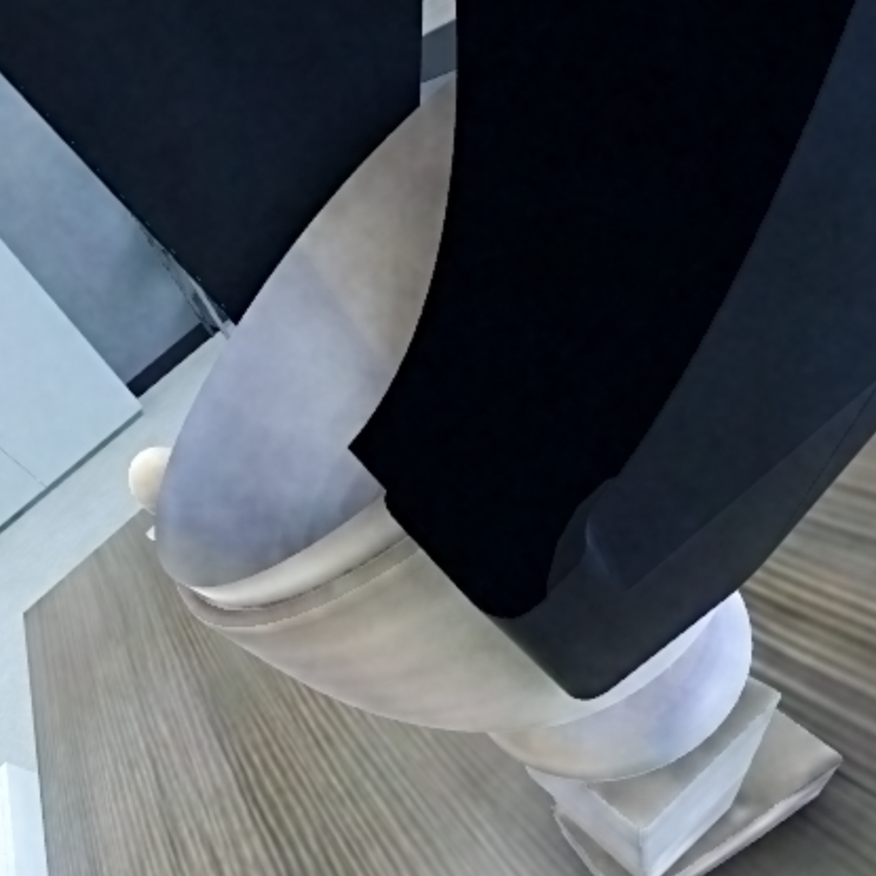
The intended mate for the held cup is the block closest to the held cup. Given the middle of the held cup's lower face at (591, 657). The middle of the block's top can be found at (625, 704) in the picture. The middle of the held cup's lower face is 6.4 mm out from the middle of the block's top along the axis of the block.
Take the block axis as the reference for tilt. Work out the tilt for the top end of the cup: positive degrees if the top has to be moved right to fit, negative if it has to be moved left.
+12°
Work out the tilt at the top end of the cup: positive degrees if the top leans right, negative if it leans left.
-12°
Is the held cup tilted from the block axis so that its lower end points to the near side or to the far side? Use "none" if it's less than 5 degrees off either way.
far side
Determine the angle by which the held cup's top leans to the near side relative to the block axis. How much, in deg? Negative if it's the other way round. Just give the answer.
7
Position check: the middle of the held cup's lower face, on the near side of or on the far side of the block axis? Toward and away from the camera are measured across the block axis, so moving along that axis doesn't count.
far side
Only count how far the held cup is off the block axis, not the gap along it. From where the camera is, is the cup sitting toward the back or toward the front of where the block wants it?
back
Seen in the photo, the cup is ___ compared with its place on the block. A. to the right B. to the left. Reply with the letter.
B
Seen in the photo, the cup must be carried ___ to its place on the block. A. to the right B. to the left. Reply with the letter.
A
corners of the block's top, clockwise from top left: (497, 716), (614, 603), (786, 690), (641, 836)
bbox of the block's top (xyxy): [497, 603, 786, 836]
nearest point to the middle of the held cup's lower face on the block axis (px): (625, 685)
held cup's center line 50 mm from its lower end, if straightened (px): (540, 301)
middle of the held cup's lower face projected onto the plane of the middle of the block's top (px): (594, 677)
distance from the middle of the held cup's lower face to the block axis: 7.2 mm
